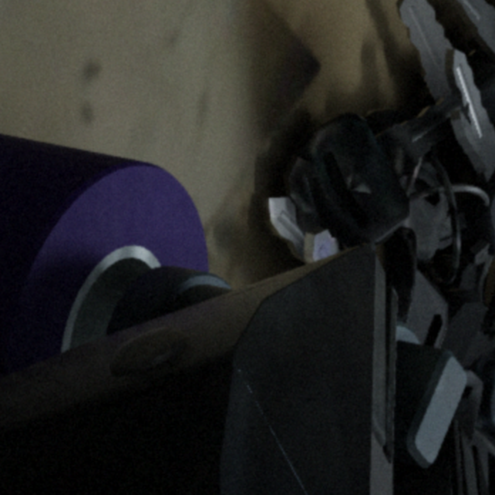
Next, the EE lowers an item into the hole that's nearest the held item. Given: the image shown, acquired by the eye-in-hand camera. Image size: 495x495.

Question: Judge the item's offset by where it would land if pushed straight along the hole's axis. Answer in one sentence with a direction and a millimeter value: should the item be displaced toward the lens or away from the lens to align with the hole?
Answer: It should be displaced 3.3 mm away from the lens.
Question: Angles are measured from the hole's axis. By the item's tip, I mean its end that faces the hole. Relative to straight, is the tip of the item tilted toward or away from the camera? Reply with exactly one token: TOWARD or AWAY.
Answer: AWAY
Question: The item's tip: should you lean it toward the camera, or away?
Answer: toward
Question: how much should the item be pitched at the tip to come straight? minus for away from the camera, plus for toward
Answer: +11°
